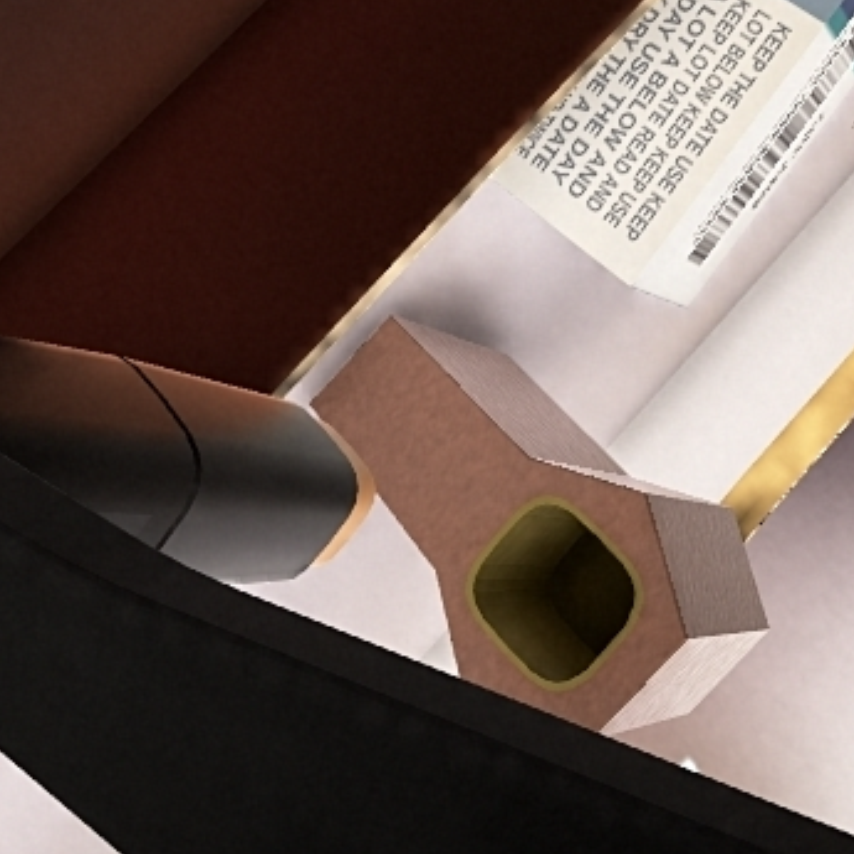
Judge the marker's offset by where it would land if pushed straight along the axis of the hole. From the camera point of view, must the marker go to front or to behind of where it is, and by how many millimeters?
To behind, 12 mm
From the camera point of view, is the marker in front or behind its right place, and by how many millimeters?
In front, 12 mm
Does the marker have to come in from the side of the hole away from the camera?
No
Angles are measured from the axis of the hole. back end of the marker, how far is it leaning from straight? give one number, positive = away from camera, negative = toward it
+5°
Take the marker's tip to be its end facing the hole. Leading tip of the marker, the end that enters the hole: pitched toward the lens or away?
Toward the lens
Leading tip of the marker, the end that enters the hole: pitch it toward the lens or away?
Away
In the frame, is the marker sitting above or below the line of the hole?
Above
